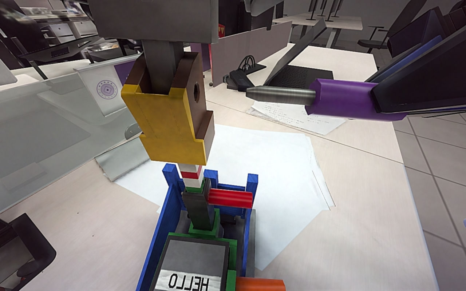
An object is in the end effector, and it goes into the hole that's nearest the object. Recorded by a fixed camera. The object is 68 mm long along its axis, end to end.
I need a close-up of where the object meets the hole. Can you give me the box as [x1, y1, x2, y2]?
[170, 0, 340, 170]
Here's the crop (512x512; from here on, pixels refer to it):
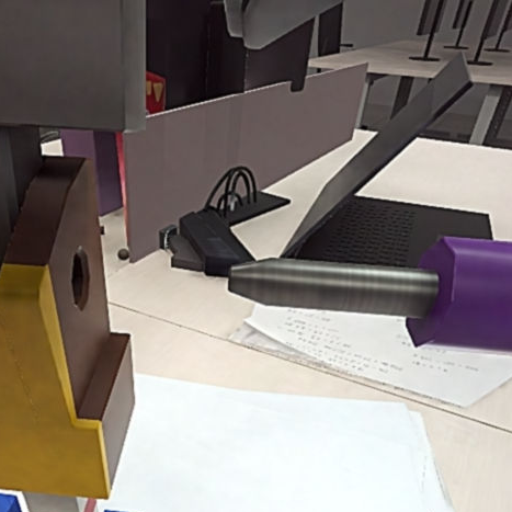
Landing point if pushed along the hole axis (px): [82, 268]
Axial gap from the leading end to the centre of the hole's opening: 0.0226 m
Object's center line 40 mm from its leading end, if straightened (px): [498, 298]
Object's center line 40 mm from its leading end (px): [494, 299]
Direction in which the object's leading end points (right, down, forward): [-1.00, -0.09, 0.02]
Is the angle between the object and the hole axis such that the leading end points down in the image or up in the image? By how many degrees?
0°
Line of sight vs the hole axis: 74°
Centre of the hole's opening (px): [80, 279]
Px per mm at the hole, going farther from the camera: 1.9
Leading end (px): [228, 278]
